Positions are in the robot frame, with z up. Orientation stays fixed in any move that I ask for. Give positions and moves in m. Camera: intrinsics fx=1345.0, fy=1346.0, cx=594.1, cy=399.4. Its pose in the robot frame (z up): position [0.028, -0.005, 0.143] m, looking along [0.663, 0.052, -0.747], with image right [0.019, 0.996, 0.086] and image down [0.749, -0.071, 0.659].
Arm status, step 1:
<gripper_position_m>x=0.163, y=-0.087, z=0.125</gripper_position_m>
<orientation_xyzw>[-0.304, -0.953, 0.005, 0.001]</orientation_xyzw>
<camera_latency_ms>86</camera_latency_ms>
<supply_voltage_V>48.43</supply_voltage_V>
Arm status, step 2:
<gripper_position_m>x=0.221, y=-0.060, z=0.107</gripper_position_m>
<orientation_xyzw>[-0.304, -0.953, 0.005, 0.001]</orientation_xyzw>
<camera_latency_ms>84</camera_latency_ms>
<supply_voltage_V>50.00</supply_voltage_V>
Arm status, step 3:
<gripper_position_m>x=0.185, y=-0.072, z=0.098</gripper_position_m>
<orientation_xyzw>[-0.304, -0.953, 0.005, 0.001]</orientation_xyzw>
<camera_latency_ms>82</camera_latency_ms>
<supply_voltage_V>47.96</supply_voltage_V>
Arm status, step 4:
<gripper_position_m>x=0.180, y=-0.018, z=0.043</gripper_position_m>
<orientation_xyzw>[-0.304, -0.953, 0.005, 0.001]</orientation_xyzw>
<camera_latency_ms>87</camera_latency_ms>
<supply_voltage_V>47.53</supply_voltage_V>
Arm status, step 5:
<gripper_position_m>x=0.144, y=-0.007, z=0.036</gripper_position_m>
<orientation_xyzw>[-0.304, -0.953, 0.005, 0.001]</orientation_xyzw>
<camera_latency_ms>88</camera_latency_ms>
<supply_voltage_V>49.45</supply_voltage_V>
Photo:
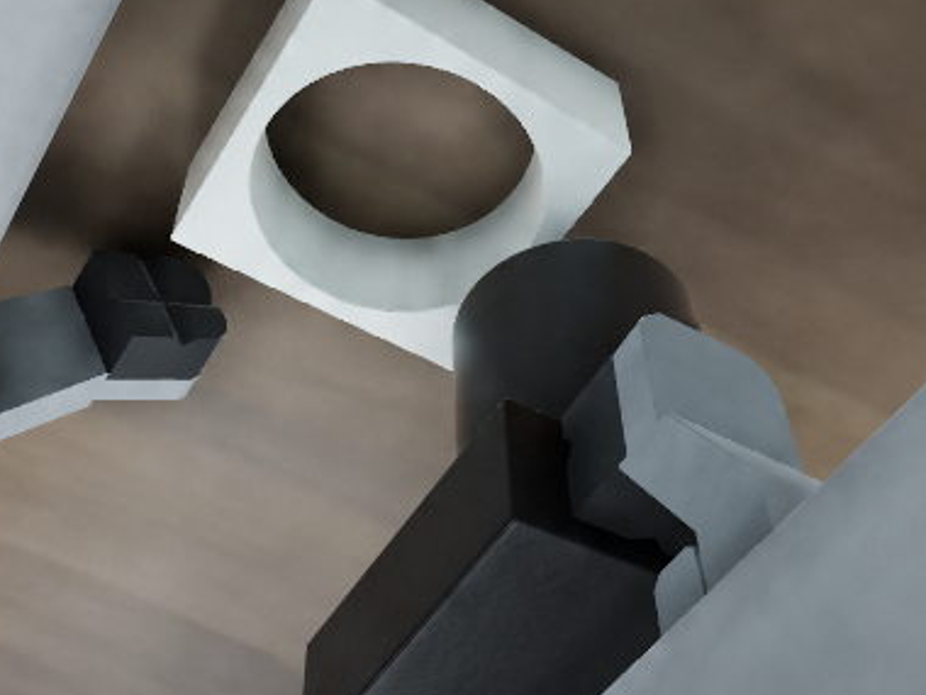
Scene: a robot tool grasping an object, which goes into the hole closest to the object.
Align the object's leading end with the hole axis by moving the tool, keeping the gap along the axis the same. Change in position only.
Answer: x=-0.020, y=-0.023, z=0.000
